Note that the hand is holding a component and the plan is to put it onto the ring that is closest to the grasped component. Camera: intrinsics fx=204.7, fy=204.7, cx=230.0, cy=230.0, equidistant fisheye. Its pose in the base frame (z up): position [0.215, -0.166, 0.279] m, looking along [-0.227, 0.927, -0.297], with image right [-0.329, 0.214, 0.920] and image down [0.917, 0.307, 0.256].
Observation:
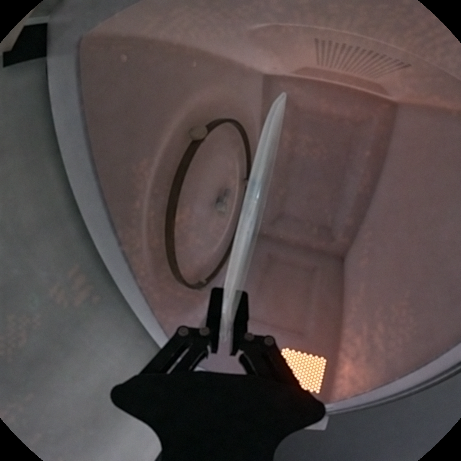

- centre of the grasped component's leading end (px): (247, 215)
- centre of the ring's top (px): (224, 207)
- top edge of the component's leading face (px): (269, 120)
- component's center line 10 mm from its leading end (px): (256, 218)
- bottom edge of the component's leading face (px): (223, 309)
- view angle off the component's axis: 88°
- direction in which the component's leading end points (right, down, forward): [-0.96, -0.24, 0.10]
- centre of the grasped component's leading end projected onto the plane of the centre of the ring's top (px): (223, 209)
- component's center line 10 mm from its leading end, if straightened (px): (256, 218)
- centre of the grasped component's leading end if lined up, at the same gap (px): (247, 212)
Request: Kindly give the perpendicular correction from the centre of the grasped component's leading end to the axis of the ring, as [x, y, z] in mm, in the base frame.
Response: [-2.6, -1.5, 0.0]
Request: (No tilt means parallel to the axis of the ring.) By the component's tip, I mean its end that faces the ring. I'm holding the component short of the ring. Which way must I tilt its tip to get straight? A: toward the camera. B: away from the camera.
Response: B
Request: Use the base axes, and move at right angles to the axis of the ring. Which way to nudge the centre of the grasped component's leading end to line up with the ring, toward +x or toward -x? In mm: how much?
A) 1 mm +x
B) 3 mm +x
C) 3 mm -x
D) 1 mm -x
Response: C
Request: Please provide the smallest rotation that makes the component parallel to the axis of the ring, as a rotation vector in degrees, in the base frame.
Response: [11, 4, 0]
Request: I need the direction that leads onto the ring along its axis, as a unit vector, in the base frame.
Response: [0.00, 0.00, -1.00]
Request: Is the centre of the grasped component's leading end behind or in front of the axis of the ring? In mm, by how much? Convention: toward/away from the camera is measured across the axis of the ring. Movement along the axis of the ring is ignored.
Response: Unclear from this view: somewhere between 4 mm in front and 9 mm behind. I'd look again from closer, or from another side.
